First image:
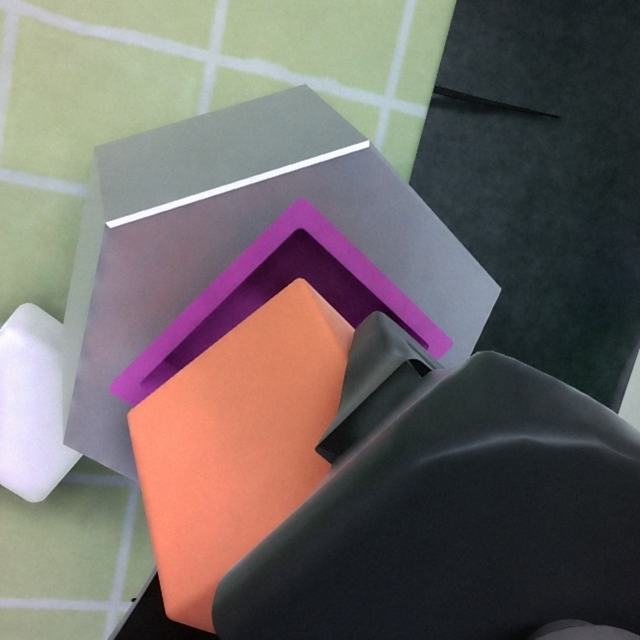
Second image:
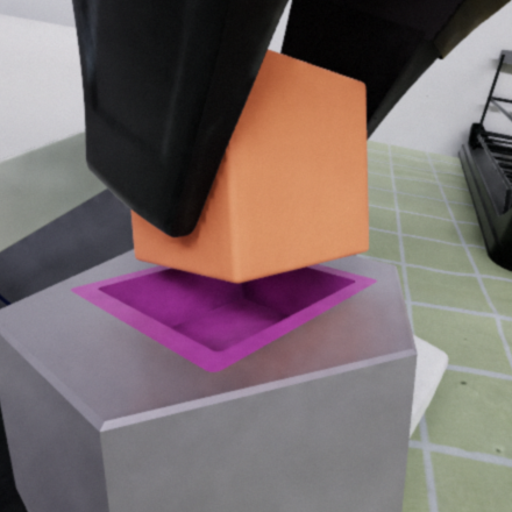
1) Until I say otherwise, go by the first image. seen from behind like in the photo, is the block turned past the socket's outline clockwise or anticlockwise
clockwise

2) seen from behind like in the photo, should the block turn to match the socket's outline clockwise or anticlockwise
anticlockwise

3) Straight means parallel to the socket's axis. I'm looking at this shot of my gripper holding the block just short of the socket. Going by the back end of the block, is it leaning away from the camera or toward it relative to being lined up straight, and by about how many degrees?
Away from the camera, 8°

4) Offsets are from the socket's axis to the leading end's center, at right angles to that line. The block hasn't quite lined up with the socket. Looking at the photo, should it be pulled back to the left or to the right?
It should be pulled back to the right.

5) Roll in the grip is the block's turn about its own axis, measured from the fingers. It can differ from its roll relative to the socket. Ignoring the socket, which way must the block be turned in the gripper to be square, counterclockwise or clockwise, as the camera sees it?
It must be turned counterclockwise in the gripper.
